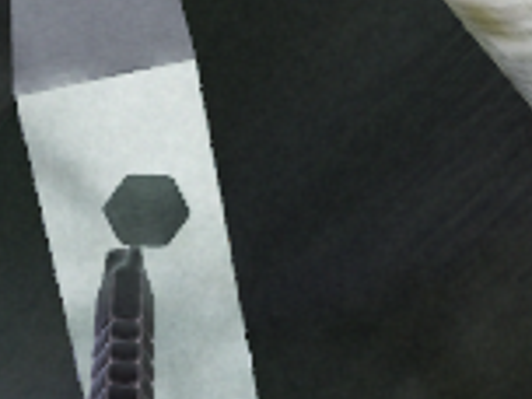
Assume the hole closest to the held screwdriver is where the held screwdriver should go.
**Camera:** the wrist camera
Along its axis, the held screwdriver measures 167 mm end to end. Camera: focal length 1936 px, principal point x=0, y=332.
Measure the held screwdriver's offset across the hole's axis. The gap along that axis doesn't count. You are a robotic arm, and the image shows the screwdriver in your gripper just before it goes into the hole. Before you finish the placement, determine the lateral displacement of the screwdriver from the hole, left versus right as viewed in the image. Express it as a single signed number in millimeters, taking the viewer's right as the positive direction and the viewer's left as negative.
-3 mm

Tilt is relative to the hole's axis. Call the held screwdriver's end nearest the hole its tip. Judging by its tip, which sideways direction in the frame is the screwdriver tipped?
Right

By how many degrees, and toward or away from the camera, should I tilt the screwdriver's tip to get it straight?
5 degrees, toward the camera.

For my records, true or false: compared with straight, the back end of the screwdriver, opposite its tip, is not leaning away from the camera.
True

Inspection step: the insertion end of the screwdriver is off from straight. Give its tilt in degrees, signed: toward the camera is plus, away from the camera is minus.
-5°

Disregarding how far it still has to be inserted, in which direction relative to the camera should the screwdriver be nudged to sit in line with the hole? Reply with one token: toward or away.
toward

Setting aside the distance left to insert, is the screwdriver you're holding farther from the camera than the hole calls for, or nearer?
Farther

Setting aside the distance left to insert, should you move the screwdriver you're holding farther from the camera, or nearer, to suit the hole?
Nearer
